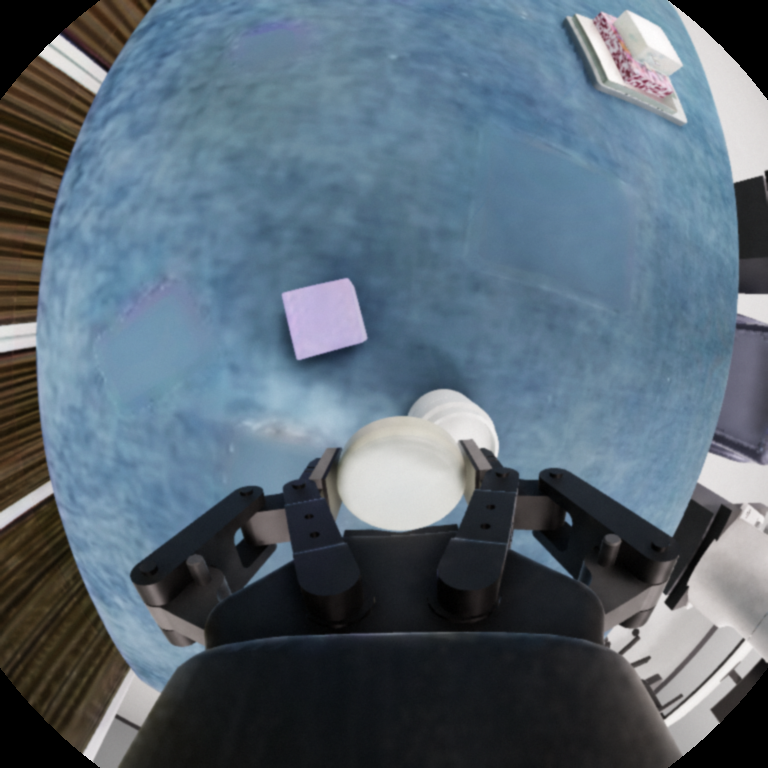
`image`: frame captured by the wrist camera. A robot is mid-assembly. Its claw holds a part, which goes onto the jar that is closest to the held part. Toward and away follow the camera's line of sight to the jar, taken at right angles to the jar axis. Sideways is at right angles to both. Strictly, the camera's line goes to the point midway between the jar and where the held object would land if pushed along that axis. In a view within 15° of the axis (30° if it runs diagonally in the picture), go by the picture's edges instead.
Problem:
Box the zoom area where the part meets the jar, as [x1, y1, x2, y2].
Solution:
[240, 290, 600, 650]
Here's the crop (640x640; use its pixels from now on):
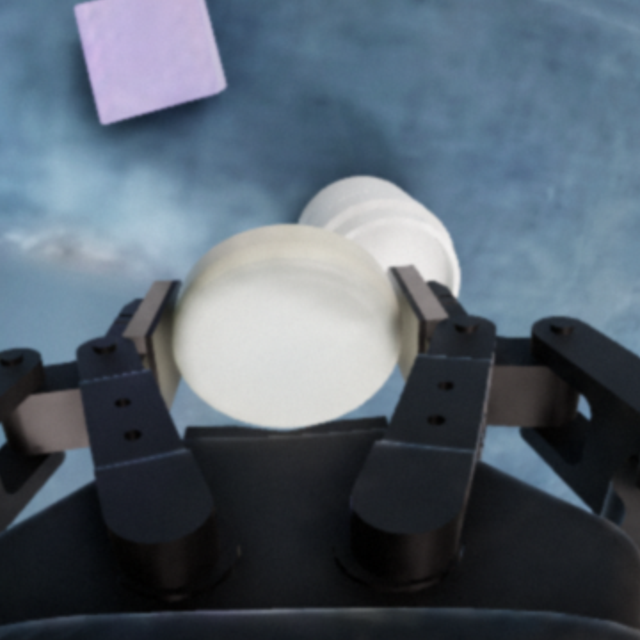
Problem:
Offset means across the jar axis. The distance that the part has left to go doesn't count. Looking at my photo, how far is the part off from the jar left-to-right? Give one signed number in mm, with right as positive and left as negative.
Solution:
-29.1 mm
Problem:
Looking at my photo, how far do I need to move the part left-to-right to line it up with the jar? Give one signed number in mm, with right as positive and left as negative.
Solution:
+29.1 mm
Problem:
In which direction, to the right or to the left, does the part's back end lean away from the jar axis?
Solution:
left
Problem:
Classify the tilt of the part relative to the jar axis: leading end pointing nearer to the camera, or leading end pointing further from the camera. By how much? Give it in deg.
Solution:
nearer, 10°
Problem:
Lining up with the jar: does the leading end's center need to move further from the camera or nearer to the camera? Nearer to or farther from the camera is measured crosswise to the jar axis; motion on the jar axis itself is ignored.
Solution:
further
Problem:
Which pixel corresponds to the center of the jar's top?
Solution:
[390, 289]
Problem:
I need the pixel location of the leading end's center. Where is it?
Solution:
[286, 320]
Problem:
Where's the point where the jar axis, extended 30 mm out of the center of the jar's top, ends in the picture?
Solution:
[418, 335]
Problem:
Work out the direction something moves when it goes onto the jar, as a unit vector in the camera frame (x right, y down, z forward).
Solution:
[-0.02, -0.19, 0.98]
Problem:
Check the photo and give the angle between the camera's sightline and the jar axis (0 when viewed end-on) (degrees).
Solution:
27°
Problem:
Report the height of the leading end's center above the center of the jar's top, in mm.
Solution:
23.2 mm
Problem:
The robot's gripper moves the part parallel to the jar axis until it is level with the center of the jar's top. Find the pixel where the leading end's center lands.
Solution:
[280, 285]
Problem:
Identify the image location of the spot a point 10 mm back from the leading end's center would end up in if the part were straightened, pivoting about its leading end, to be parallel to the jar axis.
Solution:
[289, 339]
